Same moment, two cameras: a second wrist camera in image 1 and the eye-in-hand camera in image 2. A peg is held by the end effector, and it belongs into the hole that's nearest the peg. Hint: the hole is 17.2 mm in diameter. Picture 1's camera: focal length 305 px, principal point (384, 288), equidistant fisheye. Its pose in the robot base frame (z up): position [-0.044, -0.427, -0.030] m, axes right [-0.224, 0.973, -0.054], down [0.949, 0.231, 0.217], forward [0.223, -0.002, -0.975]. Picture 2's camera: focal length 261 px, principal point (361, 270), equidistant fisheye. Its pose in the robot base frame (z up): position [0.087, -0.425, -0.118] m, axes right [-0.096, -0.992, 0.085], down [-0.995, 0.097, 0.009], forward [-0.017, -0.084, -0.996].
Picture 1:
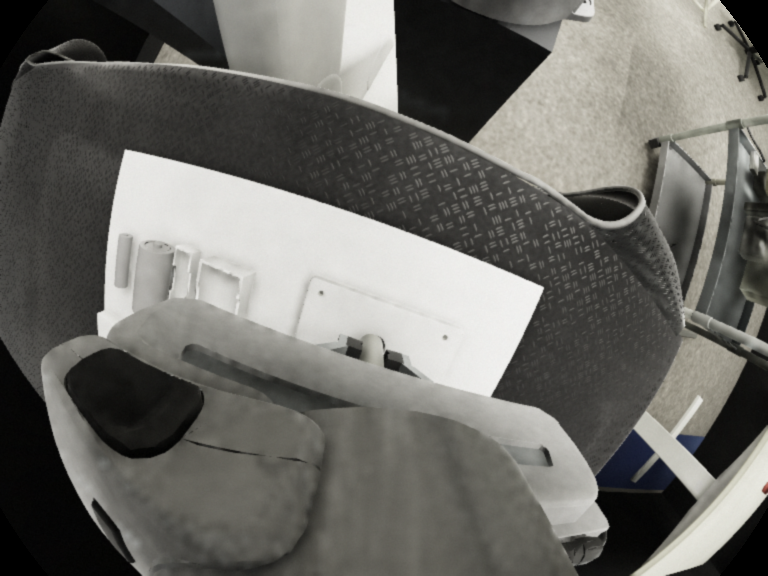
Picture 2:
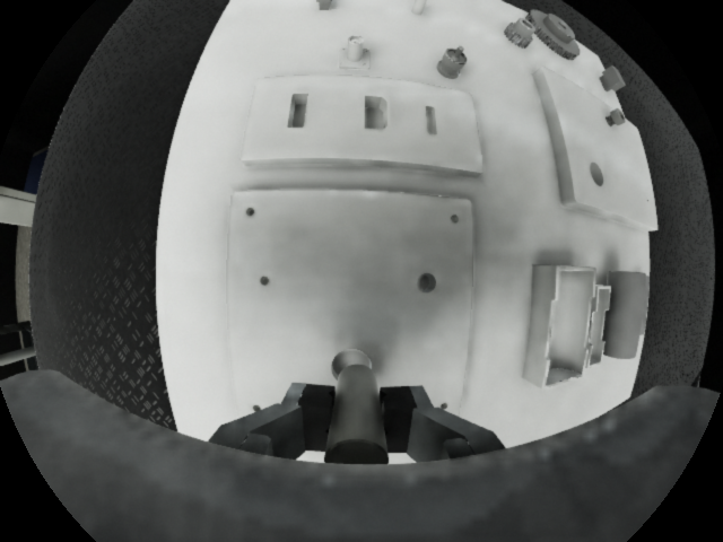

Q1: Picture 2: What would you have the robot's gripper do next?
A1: Tilt the peg's rear end 4.6° to the right, pivoting on its leading end. Shift the peg 1.6 mm to the left and 3.8 mm toward the viewer. Then slide it straight in.
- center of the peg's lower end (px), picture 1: (370, 344)
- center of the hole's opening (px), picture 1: (372, 346)
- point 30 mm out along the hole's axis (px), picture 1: (368, 365)
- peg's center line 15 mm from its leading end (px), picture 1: (370, 353)
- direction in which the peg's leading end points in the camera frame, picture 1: [-0.03, -0.21, 0.98]
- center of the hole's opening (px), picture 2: (351, 367)
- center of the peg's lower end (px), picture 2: (357, 381)
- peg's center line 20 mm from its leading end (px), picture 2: (357, 406)
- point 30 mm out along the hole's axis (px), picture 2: (356, 400)
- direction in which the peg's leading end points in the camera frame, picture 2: [-0.01, -0.04, 1.00]
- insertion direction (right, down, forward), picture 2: [-0.09, -0.01, 1.00]
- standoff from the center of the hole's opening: 6.6 mm
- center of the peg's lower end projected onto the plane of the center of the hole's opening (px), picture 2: (356, 375)
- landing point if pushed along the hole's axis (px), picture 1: (371, 341)
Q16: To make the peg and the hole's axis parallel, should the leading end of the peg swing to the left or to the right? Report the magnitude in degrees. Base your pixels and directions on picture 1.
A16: 4.6° right
